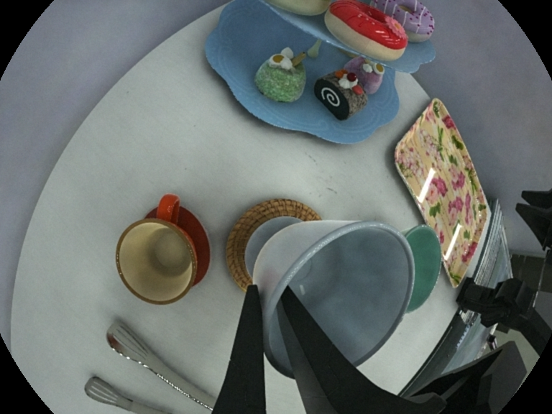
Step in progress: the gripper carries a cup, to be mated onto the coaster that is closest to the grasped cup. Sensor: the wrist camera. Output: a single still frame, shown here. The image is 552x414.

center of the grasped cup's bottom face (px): (283, 255)
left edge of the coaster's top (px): (226, 256)
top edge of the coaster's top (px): (282, 198)
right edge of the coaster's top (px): (332, 251)
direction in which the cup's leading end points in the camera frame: [-0.31, -0.08, 0.95]
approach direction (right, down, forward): [-0.22, 0.02, 0.98]
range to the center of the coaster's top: 20.7 cm
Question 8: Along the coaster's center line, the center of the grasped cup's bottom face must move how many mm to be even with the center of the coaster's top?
Unclear from this far: probably 25 to 46 mm. A closer look would settle it.
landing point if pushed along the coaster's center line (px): (275, 248)
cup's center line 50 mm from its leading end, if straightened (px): (305, 272)
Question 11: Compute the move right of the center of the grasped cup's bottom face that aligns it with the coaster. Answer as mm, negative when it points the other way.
+7.1
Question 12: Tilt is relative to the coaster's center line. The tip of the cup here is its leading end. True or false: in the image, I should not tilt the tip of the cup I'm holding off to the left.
True
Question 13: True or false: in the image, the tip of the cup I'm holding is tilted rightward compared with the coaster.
False
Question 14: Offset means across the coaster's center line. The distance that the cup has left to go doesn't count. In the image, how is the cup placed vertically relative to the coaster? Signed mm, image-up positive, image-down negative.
+6.0 mm
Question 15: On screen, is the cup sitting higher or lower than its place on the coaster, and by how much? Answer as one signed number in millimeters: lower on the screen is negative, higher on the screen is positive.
+6.0 mm
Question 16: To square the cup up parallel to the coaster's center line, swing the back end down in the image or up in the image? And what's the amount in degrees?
up, 6 deg
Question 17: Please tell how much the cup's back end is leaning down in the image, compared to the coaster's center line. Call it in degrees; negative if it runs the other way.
+6
